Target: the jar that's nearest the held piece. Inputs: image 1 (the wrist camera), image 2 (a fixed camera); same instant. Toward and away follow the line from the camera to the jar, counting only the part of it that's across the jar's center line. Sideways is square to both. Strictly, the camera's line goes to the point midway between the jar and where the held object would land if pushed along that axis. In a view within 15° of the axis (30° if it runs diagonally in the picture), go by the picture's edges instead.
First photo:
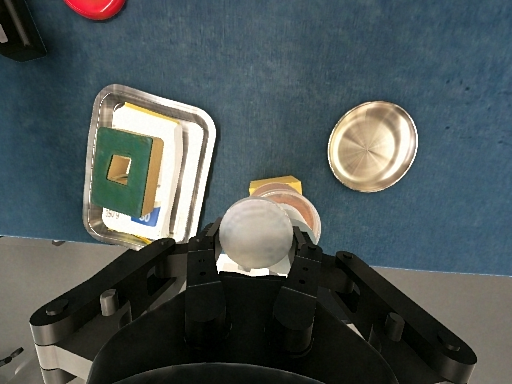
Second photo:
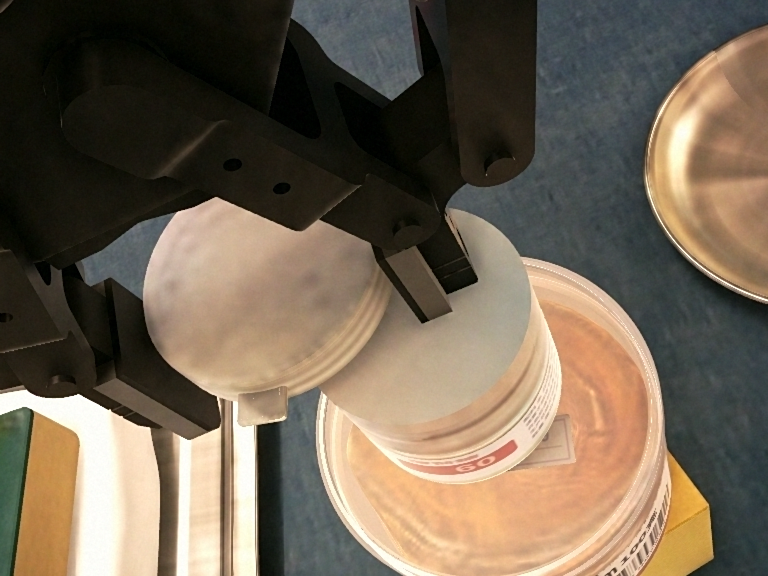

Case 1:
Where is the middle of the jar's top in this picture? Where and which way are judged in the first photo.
[286, 247]
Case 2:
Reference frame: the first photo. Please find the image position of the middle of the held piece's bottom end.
[256, 230]
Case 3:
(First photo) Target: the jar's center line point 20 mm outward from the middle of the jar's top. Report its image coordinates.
[290, 261]
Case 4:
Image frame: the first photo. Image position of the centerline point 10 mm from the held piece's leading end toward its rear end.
[255, 235]
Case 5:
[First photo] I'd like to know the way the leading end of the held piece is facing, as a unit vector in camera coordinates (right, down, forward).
[0.03, -0.20, 0.98]
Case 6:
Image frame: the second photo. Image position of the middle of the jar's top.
[410, 309]
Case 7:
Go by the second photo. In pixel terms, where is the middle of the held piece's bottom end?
[277, 285]
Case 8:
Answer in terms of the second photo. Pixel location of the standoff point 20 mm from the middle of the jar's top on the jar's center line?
[379, 261]
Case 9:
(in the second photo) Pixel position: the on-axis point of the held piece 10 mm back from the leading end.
[255, 263]
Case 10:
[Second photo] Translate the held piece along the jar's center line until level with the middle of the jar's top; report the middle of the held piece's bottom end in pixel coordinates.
[285, 295]
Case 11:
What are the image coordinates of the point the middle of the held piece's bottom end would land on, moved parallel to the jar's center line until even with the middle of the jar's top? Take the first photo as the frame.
[256, 227]
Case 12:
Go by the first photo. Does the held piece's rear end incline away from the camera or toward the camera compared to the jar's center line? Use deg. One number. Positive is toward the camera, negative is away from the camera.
1
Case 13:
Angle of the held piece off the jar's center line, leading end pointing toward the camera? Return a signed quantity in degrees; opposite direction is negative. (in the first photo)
-1
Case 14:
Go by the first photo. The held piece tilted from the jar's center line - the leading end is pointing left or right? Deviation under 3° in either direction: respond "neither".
neither
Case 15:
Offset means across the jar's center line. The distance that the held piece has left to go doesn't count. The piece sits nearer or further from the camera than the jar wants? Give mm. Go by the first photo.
Nearer, 20.2 mm.
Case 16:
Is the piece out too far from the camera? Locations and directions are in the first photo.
No
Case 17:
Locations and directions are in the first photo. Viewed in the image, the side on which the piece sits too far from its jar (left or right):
Left
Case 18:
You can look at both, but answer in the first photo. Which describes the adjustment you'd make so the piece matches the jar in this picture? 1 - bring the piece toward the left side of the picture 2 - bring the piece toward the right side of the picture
2
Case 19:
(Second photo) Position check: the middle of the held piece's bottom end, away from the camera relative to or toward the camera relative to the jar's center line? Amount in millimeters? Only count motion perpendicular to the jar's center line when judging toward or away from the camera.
Away, 21.7 mm
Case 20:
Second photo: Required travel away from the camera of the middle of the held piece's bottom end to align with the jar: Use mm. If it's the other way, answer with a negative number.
-21.7
